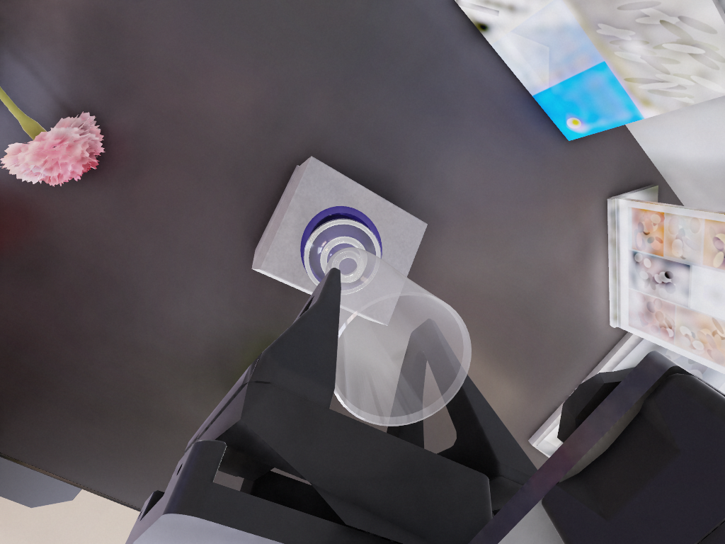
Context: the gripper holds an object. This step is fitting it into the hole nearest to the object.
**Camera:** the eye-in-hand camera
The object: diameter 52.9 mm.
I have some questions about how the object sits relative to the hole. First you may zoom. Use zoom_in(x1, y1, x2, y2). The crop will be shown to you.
zoom_in(190, 60, 620, 490)
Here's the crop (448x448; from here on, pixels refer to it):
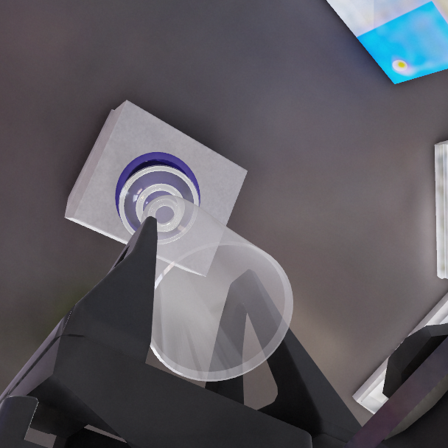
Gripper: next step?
Tilt the object's rear end 13.2° up in the image and 14.3° farther from the camera, pivoting on its leading end. Move the object 5.2 mm up in the image and 7.6 mm farther from the camera. Then slide it straight in.
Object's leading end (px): (159, 205)
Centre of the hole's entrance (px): (159, 197)
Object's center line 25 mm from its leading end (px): (164, 215)
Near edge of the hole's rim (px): (122, 200)
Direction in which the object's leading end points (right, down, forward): [-0.18, -0.26, 0.95]
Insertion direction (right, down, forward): [-0.41, -0.02, 0.91]
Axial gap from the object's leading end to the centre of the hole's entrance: 17.7 mm
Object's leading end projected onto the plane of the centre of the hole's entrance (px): (149, 205)
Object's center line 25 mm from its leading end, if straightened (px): (174, 204)
